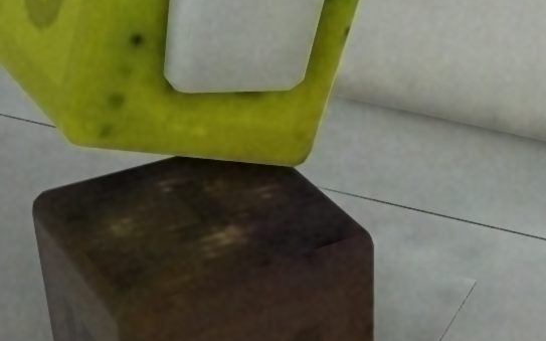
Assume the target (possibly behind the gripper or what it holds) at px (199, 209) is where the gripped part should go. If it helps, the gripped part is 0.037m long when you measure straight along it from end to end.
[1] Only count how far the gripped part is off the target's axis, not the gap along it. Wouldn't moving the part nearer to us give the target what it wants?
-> Yes
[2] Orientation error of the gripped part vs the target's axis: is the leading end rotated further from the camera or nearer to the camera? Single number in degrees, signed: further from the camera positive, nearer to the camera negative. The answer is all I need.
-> -8.1
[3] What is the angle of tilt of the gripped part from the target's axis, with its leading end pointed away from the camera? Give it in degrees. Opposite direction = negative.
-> -8.1
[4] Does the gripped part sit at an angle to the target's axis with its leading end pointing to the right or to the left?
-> left
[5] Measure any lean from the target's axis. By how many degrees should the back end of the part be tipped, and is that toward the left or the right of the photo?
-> 19.5°, toward the left.
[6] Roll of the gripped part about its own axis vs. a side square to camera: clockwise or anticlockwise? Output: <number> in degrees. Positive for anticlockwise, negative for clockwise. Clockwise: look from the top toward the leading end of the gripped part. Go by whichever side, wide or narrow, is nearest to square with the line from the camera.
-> +27.0
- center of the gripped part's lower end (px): (144, 113)
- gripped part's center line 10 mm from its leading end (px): (162, 48)
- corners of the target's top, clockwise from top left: (29, 188), (257, 129), (374, 230), (125, 312)
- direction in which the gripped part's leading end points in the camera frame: [-0.33, 0.90, 0.27]
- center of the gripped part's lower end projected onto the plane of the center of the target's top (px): (150, 161)
